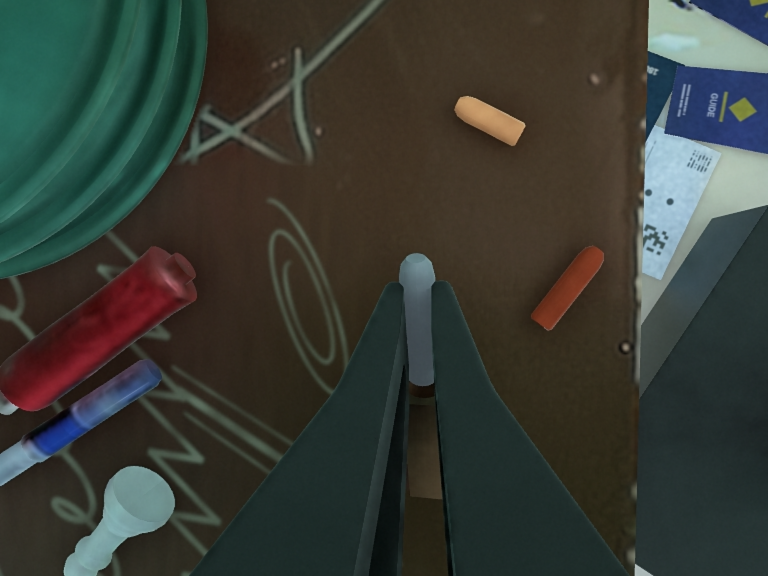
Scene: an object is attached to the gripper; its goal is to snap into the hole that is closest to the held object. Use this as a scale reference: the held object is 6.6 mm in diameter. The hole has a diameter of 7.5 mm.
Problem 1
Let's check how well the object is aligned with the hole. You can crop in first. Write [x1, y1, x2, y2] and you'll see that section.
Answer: [300, 230, 520, 450]
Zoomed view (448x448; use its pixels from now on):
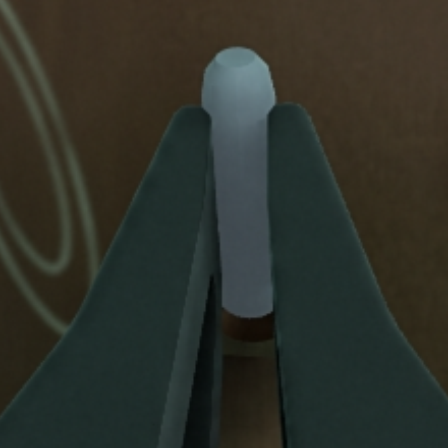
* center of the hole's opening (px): (254, 320)
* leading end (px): (251, 299)
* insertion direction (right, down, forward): [0.08, 0.90, 0.44]
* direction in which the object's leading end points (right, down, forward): [0.08, 0.85, 0.53]
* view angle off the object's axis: 50°
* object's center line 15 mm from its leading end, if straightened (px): (242, 168)
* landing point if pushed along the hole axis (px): (252, 319)
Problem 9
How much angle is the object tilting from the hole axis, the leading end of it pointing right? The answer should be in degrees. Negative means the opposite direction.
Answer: 0
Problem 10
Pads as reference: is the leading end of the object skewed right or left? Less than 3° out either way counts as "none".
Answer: none
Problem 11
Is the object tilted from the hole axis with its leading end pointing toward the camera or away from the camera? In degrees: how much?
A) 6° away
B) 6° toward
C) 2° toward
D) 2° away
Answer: A
